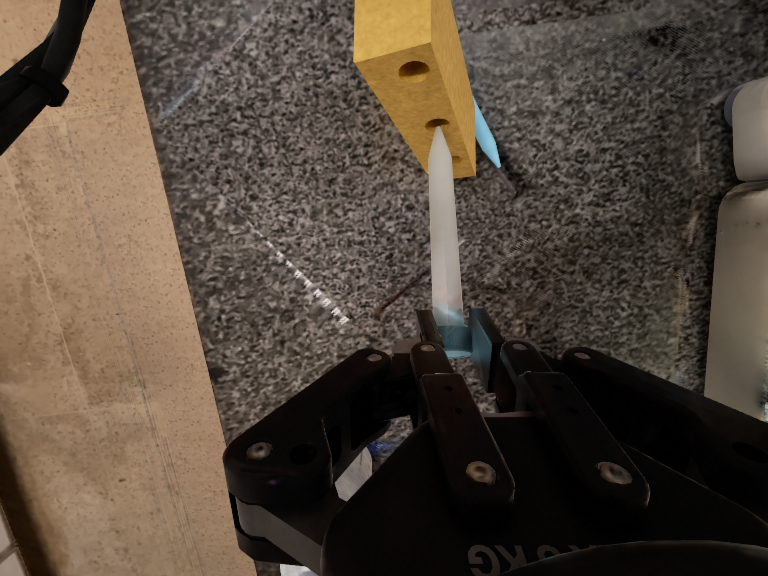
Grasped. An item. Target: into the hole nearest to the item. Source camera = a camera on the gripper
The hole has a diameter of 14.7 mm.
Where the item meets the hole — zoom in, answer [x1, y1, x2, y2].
[360, 100, 490, 230]
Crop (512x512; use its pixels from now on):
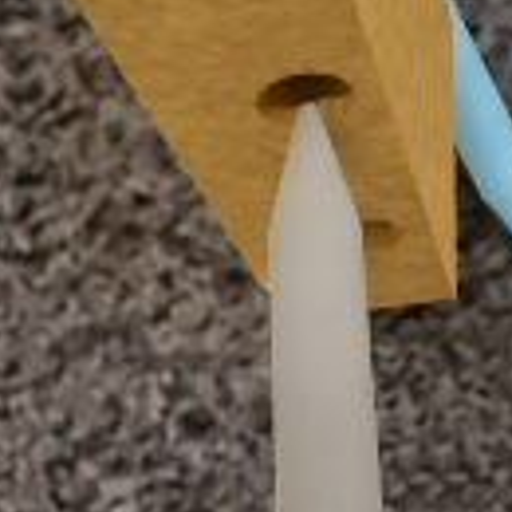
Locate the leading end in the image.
(307, 110)
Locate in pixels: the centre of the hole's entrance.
(306, 100)
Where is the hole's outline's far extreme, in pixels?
(306, 126)
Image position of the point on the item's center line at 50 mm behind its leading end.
(322, 395)
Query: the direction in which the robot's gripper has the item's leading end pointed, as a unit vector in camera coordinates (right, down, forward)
[0.01, -0.94, 0.35]
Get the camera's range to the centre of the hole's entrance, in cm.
23.5 cm
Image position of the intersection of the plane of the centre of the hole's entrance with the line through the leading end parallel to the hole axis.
(307, 100)
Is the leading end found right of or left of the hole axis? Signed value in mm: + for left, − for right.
0
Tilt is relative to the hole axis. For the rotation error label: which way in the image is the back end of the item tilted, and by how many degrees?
Right, 2°
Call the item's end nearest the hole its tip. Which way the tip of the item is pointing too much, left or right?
It points too much to the left.
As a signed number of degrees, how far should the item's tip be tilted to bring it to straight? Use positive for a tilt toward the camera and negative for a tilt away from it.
+15°
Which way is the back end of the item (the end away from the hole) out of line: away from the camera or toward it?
Toward it
